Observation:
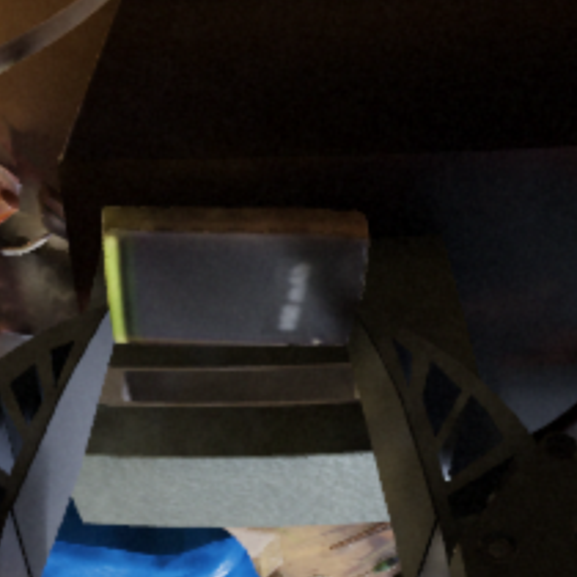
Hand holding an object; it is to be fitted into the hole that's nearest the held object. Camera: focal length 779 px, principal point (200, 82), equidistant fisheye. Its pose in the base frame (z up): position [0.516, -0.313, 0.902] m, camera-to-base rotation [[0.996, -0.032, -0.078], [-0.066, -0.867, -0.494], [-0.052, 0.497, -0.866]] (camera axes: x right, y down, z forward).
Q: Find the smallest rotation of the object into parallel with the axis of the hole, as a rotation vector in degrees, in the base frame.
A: [-1, 0, 1]
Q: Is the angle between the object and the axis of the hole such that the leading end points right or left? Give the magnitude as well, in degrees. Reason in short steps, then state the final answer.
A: Leading end at (234, 339)
30 mm back along its center line: (229, 247)
If it were straight, that would be at (226, 245)
The difference has a component of 2.9 px right
At about 4.76 px/mm, that's 2.9 / 4.76 = 0.6 mm
Its tail end leans asin(0.6 / 30) = 1° that way, so its leading end points left
Answer: Left, 1°
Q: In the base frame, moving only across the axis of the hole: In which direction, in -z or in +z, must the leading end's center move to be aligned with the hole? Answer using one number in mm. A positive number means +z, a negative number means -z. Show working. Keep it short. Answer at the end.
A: Move right ≈ 0.4 mm, along [1.00, 0.02, -0.08]
Move away from the camera ≈ 1.9 mm, along [-0.08, 0.00, -1.00]
z: 0.4 × -0.08 + 1.9 × -1.0 = -1.9 mm
Answer: -1.9
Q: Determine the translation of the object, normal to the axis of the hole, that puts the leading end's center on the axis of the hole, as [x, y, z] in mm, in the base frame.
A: [0.3, 0.0, -1.9]
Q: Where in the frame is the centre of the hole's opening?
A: (240, 386)
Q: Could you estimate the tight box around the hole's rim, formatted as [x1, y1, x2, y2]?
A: [118, 365, 363, 402]
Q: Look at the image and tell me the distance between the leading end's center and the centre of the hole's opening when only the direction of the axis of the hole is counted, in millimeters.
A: 20.7 mm
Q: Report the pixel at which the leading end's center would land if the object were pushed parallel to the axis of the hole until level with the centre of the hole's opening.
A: (239, 391)
